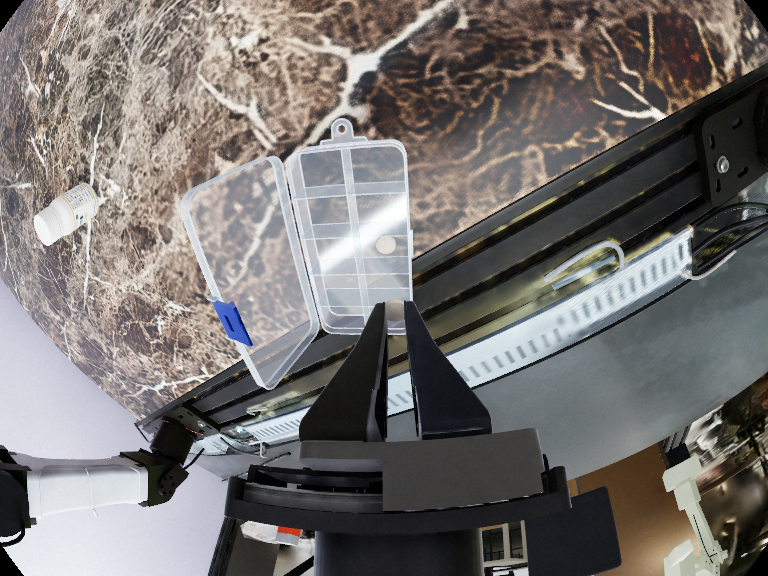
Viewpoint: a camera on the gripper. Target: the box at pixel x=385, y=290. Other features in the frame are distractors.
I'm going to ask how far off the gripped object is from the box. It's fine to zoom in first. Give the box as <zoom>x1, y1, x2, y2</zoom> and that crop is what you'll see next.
<zoom>320, 190, 480, 350</zoom>
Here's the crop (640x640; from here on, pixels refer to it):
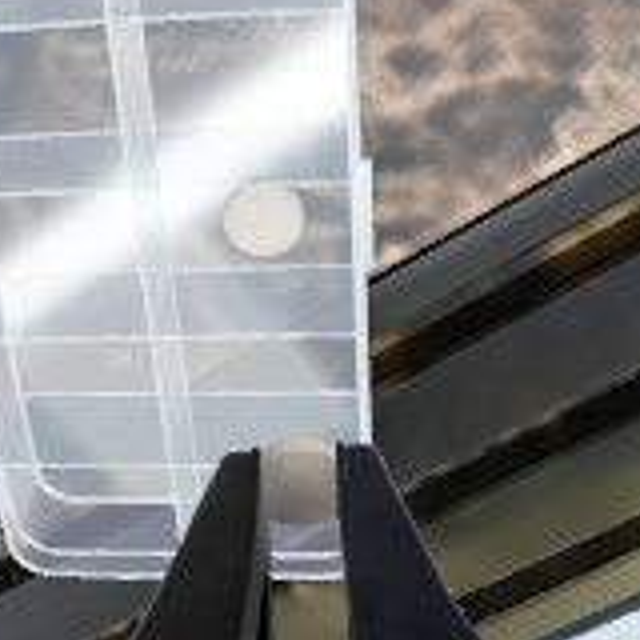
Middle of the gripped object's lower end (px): [300, 469]
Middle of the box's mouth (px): [260, 403]
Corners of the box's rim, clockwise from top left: [154, 339], [356, 336], [360, 463], [172, 464]
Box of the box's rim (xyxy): [154, 336, 360, 464]
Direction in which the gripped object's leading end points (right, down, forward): [0.00, -0.59, 0.81]
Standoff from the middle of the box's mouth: 36.4 mm
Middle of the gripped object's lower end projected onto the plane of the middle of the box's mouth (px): [314, 308]
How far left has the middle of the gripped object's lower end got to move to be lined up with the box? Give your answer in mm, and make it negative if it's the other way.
6.4
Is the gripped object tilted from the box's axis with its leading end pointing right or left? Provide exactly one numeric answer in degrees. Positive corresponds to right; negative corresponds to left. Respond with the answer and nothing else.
-5
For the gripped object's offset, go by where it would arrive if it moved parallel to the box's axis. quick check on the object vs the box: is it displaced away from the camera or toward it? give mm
toward the camera, 18.2 mm
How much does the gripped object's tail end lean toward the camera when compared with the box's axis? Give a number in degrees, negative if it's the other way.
1
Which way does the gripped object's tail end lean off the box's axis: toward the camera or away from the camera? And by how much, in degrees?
1 deg toward
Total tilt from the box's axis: 5 deg
